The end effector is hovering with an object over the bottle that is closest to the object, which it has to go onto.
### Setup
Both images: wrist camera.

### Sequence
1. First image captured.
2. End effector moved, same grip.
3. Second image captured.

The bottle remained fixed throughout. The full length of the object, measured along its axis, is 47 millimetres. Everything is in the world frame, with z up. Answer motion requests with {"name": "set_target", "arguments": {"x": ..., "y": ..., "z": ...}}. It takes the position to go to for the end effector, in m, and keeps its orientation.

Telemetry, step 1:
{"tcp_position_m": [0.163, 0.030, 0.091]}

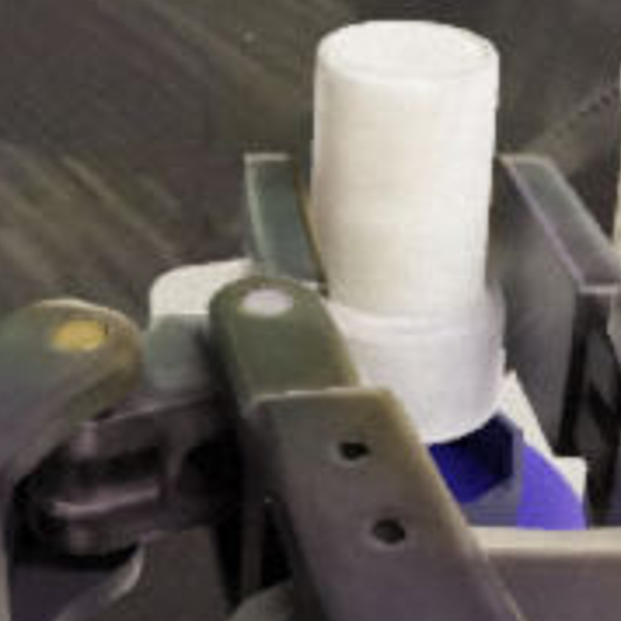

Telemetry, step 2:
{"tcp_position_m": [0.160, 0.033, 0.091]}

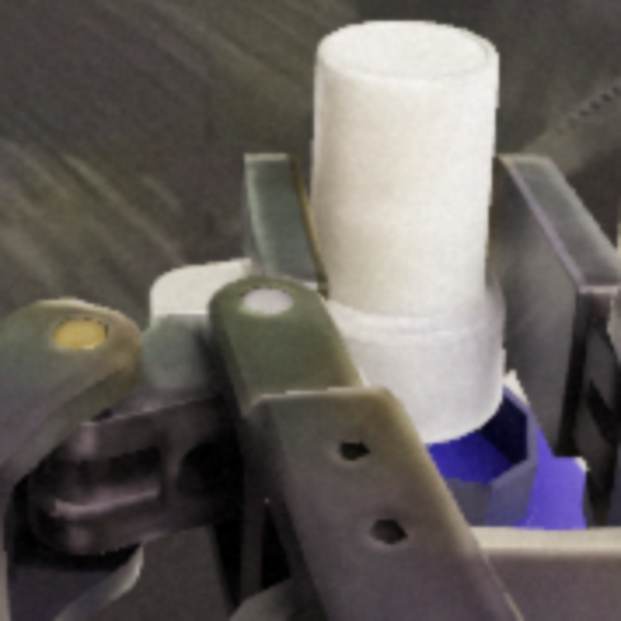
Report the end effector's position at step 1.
[0.163, 0.030, 0.091]

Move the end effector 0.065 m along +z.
{"name": "set_target", "arguments": {"x": 0.160, "y": 0.033, "z": 0.156}}
